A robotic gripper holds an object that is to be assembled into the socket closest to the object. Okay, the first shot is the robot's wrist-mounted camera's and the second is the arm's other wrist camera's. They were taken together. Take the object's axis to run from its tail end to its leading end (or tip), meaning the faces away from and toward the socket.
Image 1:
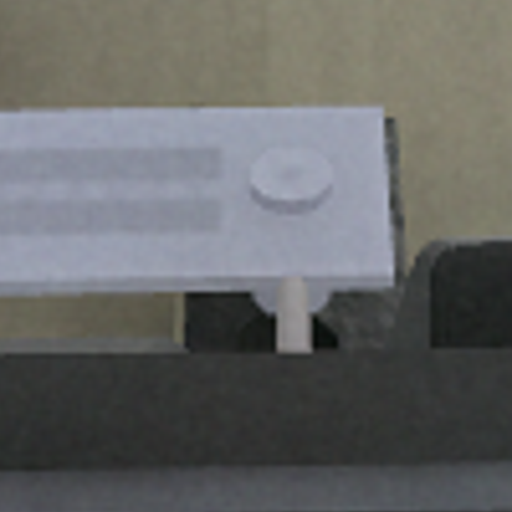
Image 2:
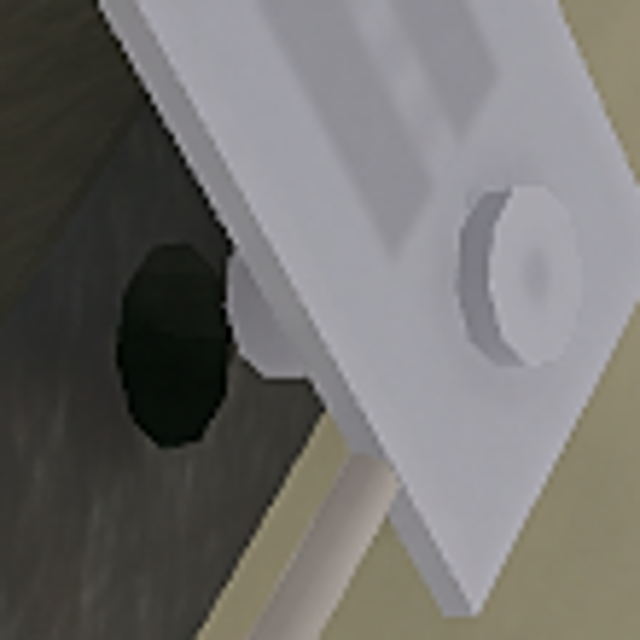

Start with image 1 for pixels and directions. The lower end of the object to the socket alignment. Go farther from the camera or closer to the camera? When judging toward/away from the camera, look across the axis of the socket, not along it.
Closer
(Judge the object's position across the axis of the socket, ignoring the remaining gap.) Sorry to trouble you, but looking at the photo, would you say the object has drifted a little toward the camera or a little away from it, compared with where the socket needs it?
away
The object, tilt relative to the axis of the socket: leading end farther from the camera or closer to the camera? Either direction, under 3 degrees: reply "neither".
neither
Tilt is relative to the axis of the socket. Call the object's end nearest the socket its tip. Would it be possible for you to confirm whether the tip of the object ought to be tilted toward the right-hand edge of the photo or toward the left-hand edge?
It ought to be tilted toward the left-hand edge.
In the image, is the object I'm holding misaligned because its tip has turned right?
Yes
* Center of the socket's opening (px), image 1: x=288, y=345
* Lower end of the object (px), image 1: x=291, y=291
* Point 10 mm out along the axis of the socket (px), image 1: x=299, y=248
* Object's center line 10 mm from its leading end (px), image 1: x=291, y=192
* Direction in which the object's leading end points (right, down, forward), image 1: [-0.01, 0.83, 0.56]
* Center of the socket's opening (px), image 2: x=176, y=346
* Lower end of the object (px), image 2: x=272, y=299
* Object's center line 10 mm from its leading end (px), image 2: x=491, y=279
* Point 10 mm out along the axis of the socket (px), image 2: x=396, y=348
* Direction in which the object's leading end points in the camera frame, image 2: [-0.76, -0.06, 0.64]
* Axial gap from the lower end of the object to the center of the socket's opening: 3.1 mm
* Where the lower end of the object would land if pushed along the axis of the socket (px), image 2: x=205, y=299
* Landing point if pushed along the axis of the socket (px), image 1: x=288, y=321
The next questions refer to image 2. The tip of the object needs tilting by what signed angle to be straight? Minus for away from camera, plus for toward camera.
+3°
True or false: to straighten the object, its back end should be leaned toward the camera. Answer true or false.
false
